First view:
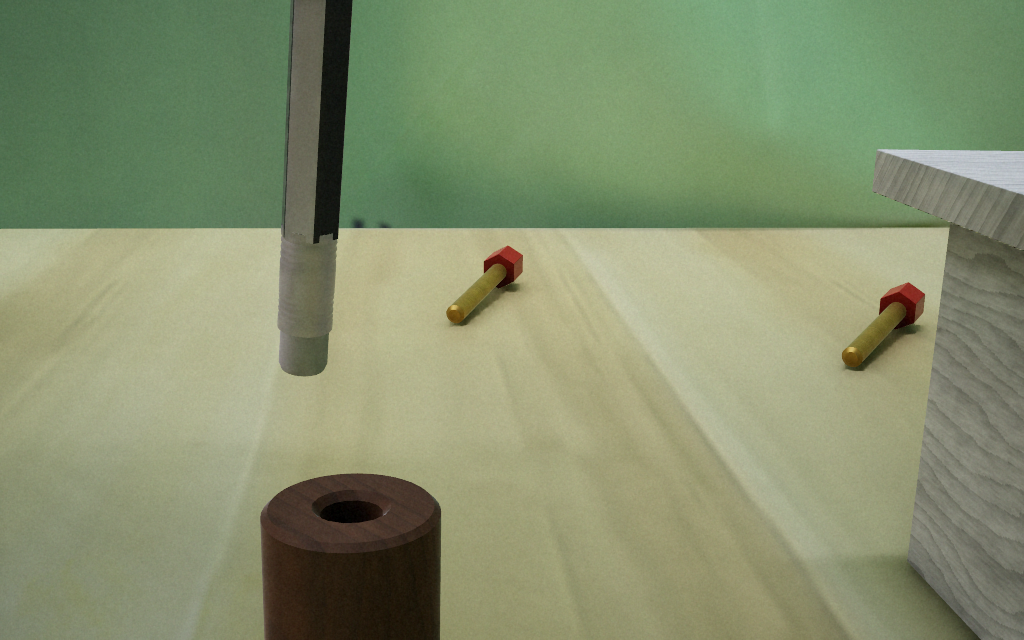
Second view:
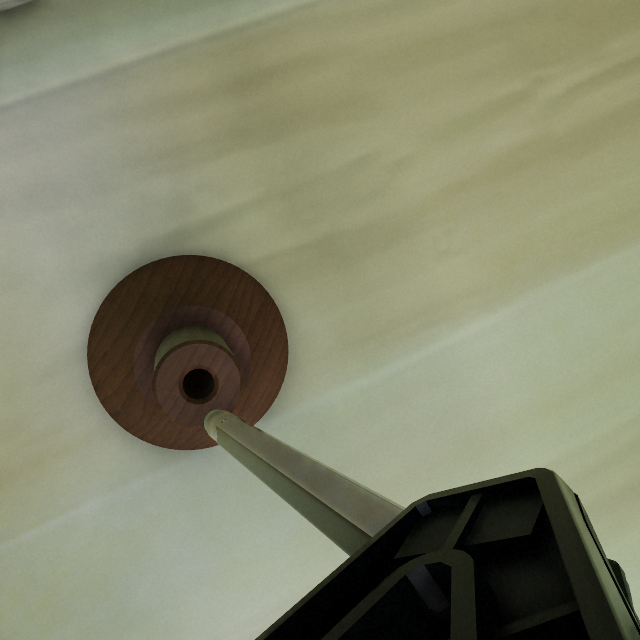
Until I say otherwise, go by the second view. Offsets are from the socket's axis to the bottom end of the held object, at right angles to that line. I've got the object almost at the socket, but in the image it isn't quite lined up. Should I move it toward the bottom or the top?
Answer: top

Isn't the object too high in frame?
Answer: No

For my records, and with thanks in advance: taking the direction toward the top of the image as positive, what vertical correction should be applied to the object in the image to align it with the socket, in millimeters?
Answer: +5.6 mm

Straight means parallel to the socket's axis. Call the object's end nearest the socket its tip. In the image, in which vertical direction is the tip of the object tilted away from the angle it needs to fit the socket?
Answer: Down

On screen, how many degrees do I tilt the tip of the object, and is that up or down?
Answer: 7°, up

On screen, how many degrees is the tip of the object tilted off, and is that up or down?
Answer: 7°, down

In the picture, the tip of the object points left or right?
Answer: left

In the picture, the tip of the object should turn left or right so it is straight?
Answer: right

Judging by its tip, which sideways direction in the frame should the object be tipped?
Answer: Right

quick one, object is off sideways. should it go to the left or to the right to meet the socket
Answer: to the left
